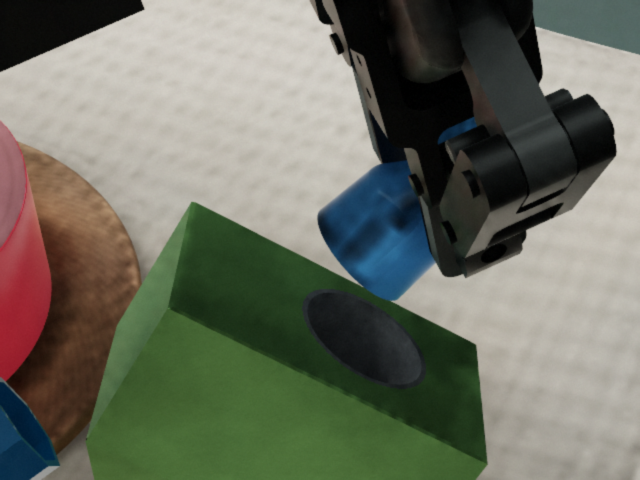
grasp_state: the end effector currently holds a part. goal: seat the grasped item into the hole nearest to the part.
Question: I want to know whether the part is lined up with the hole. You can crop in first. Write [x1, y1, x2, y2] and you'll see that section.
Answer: [150, 120, 460, 430]
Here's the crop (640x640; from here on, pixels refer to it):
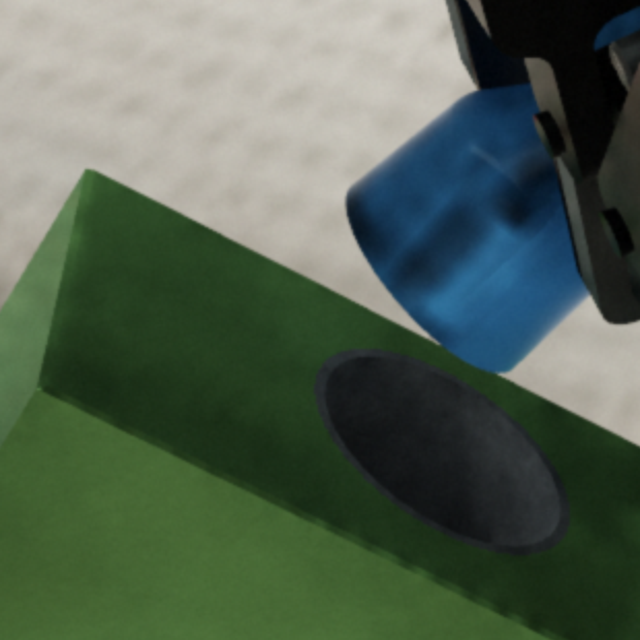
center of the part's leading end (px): [430, 278]
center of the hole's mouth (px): [443, 449]
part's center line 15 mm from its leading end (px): [522, 198]
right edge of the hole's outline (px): [556, 526]
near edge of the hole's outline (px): [407, 505]
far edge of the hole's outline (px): [477, 396]
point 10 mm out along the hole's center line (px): [487, 387]
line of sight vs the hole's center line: 61.7°
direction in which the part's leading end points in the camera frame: [-0.70, 0.62, 0.35]
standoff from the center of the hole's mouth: 13 mm
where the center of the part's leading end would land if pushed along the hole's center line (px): [375, 359]
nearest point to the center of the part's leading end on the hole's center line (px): [501, 367]
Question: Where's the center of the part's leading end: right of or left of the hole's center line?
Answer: left
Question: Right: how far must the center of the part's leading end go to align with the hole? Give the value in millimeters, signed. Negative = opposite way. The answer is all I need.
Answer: +13
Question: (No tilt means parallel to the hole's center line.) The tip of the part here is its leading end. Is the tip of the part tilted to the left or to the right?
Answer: The tip is tilted to the left.
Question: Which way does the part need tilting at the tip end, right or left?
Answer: Right
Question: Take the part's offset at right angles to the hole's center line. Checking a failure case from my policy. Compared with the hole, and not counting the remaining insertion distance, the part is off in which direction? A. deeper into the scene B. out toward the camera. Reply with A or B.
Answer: A
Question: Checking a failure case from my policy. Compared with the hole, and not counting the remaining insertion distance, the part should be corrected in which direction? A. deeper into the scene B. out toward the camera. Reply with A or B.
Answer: B
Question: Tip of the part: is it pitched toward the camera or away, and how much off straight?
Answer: Toward, 6.1°
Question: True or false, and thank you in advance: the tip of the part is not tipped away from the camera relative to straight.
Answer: True
